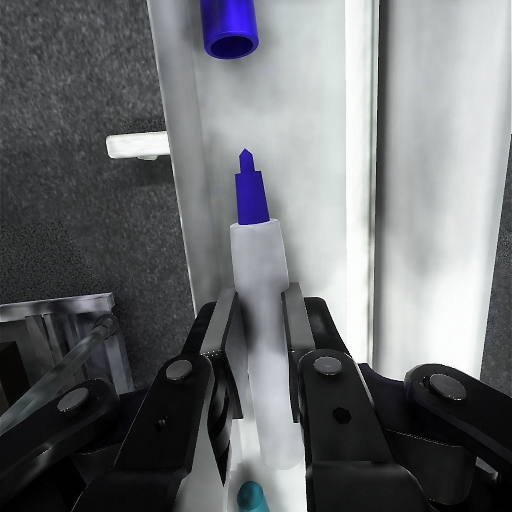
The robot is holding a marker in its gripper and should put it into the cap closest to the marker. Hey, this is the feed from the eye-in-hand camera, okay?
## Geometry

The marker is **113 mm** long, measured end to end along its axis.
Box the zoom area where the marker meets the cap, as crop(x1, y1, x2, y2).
crop(130, 20, 420, 310)
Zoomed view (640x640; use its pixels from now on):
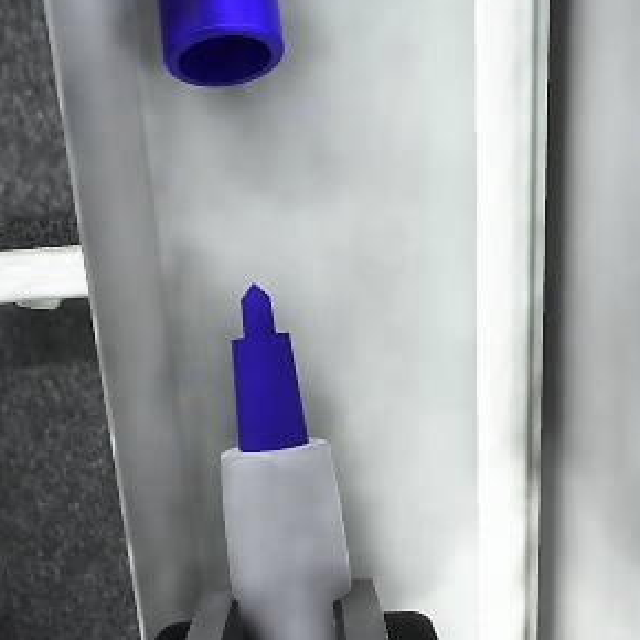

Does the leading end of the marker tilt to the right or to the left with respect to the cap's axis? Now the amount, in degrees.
1 degree left
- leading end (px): [253, 282]
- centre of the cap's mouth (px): [224, 60]
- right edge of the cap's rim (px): [271, 55]
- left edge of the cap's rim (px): [177, 66]
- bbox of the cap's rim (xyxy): [178, 35, 271, 82]
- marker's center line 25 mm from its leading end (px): [276, 466]
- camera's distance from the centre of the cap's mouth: 9.6 cm
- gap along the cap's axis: 26.6 mm
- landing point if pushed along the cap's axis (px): [226, 52]
